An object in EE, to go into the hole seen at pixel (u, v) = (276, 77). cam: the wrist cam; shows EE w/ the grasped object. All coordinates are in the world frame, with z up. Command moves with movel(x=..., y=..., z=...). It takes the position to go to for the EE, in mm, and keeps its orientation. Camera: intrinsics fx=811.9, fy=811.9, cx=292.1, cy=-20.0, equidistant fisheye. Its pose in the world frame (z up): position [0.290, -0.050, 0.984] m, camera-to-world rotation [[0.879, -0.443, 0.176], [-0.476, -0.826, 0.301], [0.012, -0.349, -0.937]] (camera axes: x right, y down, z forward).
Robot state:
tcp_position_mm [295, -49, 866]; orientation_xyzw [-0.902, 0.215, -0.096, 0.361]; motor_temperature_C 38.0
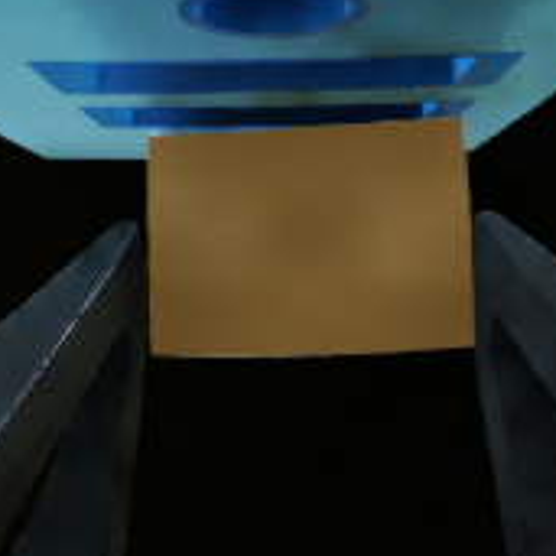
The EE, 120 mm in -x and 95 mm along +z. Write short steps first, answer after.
Now at [295, -49, 866]
Move by [-120, 0, 95]
x: 295 - 120 = 175
y: -49 + 0 = -49
z: 866 + 95 = 961
=> movel(x=175, y=-49, z=961)
